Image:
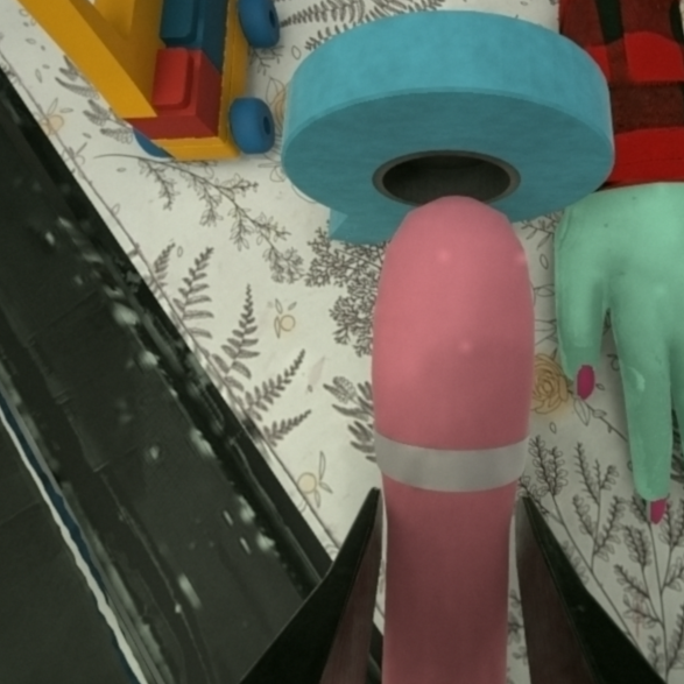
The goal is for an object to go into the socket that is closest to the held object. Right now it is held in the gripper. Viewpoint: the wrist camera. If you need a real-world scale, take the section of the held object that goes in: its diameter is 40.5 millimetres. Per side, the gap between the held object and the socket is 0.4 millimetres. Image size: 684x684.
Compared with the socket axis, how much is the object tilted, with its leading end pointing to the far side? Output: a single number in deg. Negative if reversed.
-7
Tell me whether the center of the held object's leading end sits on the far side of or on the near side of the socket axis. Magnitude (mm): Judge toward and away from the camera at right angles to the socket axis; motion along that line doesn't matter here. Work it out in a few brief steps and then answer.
Leading end at (456, 201), socket at (446, 184)
Gap along the axis ≈ 8.3 mm
Pushed straight in, it lands at (456, 175)
Its miss has a component of 8.5 px to the near side
Scale that way ≈ 1.27 px/mm
Offset = 8.5 / 1.27 = 6.7 mm
Answer: near side, 6.7 mm
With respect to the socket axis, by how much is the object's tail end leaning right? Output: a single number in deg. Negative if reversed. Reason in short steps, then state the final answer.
Leading end at (456, 201)
50 mm back along its center line: (452, 367)
If it were straight, that would be at (457, 369)
The difference has a component of 4.8 px left
At about 3.49 px/mm, that's 4.8 / 3.49 = 1.4 mm
Its tail end leans asin(1.4 / 50) = 2° that way, so its leading end points right
Answer: -2
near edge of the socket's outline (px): (445, 155)
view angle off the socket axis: 67 degrees
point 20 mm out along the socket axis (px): (445, 243)
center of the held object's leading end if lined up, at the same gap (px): (446, 208)
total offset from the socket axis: 7.5 mm
